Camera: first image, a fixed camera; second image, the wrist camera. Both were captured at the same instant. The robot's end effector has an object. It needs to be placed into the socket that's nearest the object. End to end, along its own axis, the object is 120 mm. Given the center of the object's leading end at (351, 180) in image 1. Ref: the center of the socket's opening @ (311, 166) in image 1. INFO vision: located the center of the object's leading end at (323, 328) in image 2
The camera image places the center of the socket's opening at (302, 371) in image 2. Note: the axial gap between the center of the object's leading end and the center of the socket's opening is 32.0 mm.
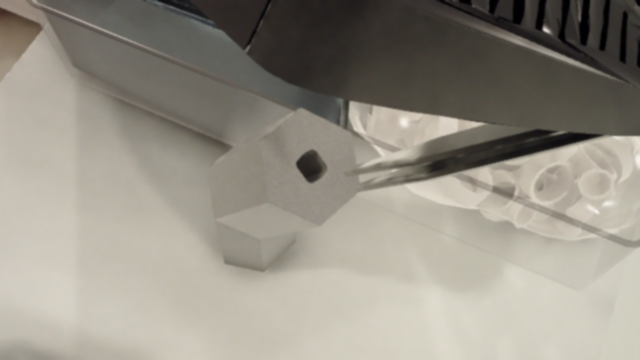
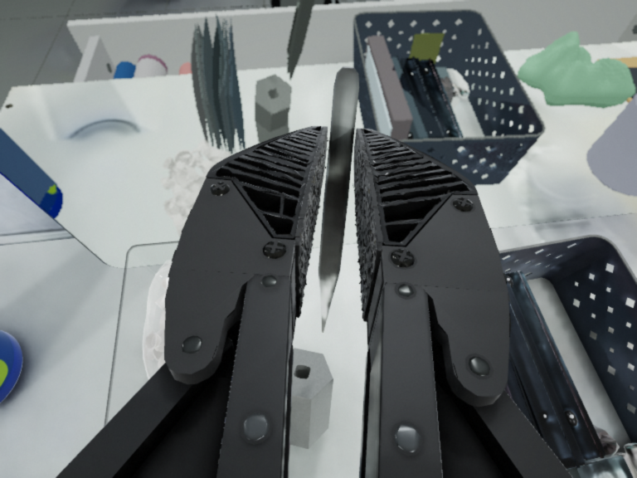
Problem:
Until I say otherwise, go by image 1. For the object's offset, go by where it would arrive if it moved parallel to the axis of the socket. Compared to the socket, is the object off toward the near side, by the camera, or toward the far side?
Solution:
Toward the near side, 8 mm.
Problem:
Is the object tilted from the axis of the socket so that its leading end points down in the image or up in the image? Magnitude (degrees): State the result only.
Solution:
Up, 1°
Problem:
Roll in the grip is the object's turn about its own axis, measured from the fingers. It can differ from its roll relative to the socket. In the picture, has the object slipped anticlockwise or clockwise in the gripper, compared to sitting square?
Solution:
clockwise
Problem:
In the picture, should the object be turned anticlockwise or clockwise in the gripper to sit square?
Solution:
anticlockwise
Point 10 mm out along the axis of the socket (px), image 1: (327, 160)
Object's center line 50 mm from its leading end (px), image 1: (479, 147)
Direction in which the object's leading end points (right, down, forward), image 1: [-0.44, 0.13, 0.89]
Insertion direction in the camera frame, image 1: [-0.44, 0.15, 0.89]
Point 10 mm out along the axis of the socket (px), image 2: (302, 359)
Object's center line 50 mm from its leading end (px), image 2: (331, 244)
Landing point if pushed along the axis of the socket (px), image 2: (320, 369)
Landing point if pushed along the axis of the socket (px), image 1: (297, 197)
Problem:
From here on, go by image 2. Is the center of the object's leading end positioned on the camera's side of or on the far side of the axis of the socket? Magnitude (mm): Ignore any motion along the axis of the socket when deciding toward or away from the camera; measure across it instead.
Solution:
Far side, 2 mm
